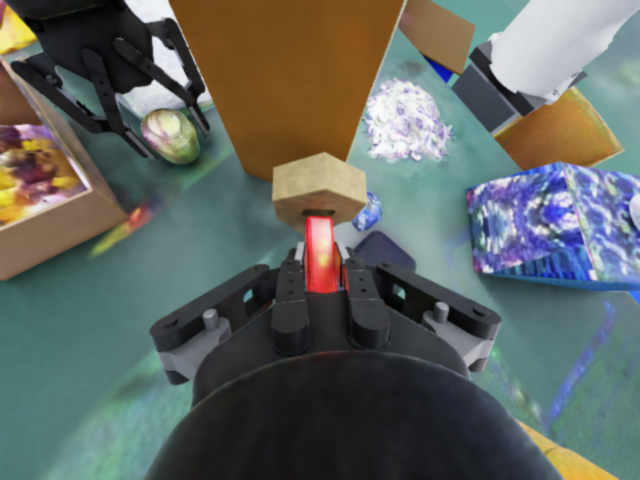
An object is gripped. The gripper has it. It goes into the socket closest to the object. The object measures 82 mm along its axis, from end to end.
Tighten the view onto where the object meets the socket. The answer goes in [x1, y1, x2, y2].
[250, 180, 400, 330]
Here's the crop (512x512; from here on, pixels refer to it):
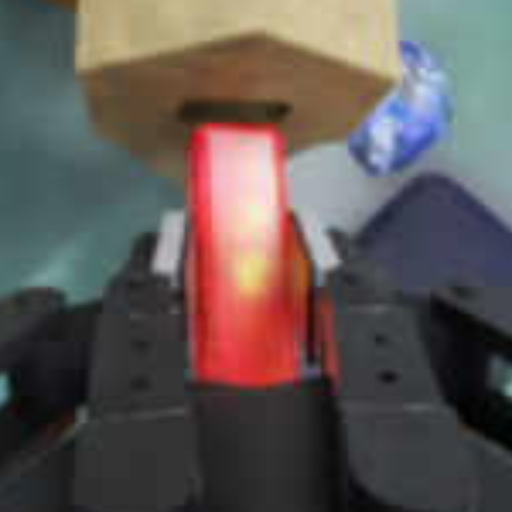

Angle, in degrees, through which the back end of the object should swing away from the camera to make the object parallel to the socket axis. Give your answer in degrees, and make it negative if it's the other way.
1

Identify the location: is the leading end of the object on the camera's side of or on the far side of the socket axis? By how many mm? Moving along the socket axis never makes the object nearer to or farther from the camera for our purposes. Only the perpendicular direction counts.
Can't tell exactly from this view: somewhere between 1 mm to the camera's side and 10 mm to the far side. A closer look or another angle would help.

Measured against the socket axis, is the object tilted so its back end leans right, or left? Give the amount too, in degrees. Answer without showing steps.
1° right
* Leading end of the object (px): (234, 127)
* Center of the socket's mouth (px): (232, 112)
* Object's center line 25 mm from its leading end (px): (238, 218)
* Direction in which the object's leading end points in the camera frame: [-0.04, -0.97, 0.25]
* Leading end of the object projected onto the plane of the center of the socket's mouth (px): (234, 118)
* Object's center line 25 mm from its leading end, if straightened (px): (237, 219)
